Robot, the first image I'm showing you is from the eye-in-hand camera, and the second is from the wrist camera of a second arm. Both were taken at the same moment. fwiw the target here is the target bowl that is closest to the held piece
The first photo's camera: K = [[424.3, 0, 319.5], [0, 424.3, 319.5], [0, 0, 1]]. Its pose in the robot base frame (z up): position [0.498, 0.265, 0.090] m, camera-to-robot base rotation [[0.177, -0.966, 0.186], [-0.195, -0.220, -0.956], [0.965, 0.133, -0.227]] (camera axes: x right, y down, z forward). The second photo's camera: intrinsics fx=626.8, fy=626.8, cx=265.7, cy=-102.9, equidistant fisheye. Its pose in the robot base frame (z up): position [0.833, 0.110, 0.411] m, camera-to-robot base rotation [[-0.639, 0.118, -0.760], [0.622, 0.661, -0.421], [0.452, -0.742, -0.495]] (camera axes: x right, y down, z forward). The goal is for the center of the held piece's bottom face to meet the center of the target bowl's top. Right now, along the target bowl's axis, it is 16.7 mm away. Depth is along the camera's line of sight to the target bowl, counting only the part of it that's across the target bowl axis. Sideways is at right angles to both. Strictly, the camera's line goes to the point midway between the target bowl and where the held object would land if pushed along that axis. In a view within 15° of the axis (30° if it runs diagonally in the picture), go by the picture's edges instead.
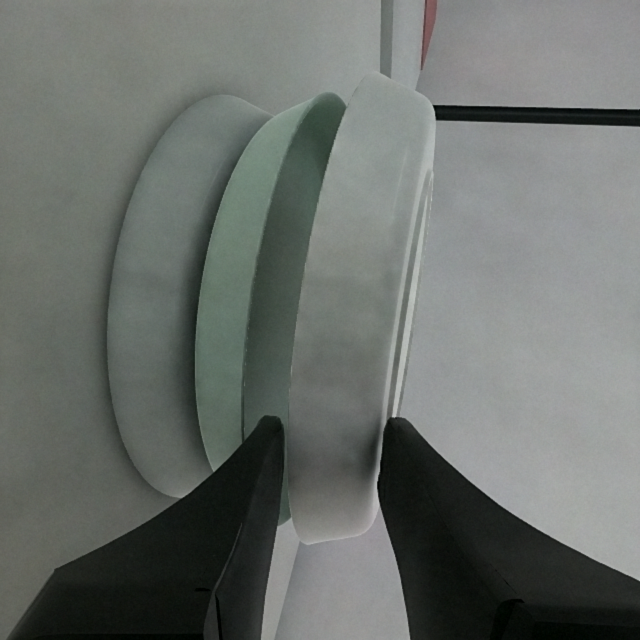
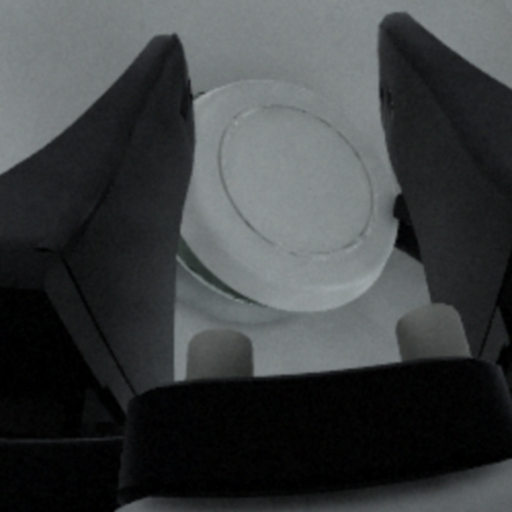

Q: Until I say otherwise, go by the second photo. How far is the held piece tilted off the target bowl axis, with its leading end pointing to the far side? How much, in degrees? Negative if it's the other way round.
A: -1
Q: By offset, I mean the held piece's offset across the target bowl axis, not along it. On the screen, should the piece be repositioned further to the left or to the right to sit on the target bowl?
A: It should be repositioned further to the left.
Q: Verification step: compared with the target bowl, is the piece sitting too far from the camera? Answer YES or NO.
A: NO
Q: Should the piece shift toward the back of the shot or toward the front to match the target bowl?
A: Toward the back
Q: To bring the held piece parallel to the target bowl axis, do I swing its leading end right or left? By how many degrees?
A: 1° right
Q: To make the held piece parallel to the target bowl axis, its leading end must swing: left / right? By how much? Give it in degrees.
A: 1° right
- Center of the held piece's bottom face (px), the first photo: (358, 314)
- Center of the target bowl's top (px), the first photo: (325, 314)
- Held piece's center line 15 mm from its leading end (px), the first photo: (392, 319)
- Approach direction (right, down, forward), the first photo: [-0.96, -0.13, 0.23]
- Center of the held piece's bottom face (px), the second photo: (285, 190)
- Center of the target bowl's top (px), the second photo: (266, 190)
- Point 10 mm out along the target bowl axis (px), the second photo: (273, 184)
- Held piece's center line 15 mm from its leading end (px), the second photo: (296, 180)
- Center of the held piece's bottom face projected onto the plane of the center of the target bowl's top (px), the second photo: (275, 200)
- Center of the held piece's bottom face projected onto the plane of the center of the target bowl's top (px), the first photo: (322, 309)
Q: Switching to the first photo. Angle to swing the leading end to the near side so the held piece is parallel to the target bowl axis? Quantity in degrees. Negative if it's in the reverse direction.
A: 1
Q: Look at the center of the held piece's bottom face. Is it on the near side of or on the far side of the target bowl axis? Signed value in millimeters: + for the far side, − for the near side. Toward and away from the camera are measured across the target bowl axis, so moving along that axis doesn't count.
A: -9
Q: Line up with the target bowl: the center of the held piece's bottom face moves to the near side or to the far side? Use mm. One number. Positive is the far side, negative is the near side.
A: 9
